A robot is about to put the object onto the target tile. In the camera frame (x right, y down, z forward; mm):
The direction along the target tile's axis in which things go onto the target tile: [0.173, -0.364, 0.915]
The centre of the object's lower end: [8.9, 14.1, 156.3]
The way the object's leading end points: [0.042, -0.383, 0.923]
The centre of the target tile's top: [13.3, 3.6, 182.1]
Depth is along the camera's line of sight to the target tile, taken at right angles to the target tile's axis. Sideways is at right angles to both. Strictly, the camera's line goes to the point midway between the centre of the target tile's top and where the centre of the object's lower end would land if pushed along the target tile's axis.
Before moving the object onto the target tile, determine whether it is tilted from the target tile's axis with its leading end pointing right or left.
Left

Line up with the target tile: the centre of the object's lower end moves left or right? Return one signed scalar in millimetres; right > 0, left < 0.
-0.5

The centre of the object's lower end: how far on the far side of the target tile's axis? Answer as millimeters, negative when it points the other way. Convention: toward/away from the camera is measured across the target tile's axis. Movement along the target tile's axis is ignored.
0.2
